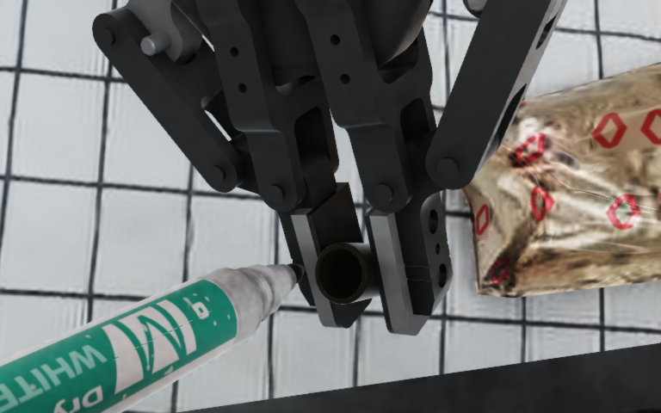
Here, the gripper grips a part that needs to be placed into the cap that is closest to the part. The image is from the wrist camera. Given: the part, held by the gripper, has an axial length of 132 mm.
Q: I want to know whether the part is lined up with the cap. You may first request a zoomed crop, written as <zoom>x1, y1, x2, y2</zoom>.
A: <zoom>230, 190, 410, 370</zoom>
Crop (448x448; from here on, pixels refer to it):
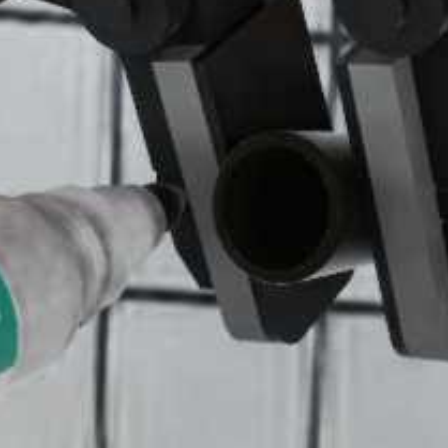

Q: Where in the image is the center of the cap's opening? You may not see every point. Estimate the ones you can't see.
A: (274, 207)

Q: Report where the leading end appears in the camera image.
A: (181, 195)

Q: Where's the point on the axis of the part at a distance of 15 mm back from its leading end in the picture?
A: (93, 239)

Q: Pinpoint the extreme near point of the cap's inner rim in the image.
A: (329, 202)

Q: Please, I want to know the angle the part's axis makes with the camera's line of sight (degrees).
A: 36

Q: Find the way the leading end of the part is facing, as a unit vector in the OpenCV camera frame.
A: [0.49, -0.19, 0.85]

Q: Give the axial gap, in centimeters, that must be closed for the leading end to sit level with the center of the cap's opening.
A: 1.9 cm

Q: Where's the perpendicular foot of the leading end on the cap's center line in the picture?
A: (172, 218)

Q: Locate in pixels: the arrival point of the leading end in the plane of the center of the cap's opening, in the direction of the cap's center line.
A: (283, 186)

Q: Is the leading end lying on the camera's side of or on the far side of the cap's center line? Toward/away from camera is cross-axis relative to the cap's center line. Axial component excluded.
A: Camera's side

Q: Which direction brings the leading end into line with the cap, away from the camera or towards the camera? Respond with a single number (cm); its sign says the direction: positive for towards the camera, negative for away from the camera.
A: -0.1

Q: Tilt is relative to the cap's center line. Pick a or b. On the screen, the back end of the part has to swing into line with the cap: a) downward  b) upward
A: b
